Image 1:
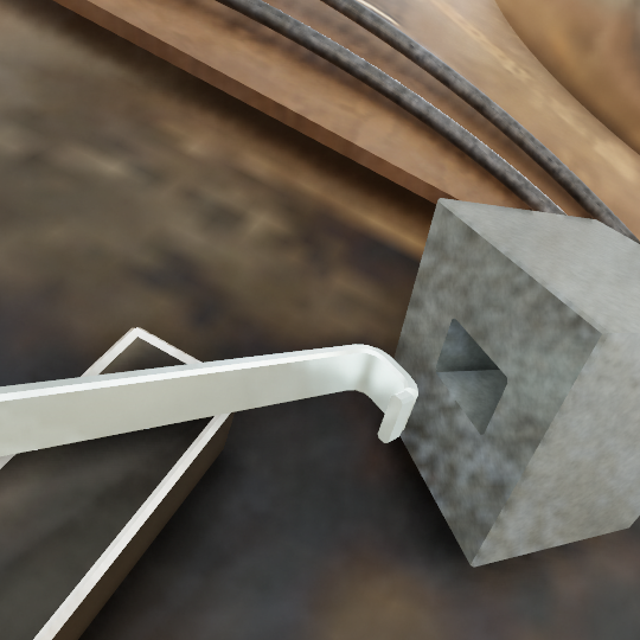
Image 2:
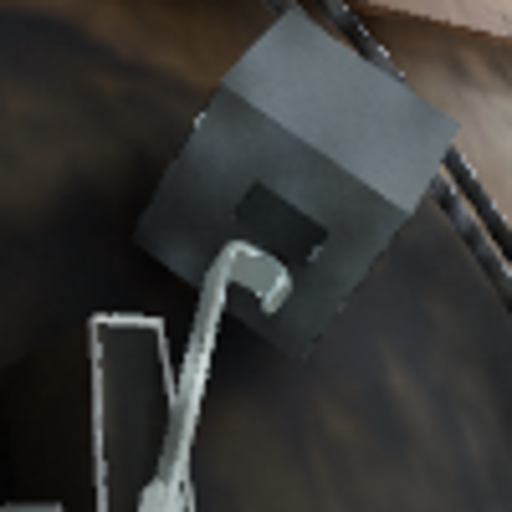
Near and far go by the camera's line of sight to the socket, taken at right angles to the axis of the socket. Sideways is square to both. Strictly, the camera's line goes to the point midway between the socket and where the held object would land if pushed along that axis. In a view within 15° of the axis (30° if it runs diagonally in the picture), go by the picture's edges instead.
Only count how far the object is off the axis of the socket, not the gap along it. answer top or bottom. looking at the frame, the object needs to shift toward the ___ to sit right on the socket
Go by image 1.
top
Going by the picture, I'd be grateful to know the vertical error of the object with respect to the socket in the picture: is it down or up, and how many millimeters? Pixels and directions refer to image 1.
Down, 1.5 mm
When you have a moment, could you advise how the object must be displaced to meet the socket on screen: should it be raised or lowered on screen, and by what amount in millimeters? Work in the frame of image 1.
Raised, 1.5 mm
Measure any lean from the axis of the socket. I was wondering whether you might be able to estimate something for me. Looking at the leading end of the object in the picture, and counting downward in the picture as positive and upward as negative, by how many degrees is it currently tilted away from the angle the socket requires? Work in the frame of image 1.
-6°
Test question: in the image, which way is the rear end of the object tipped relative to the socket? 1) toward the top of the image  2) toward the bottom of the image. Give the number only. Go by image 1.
2
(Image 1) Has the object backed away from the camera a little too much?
Yes
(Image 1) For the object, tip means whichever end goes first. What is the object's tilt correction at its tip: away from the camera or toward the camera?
The tip needs 14° toward the camera.
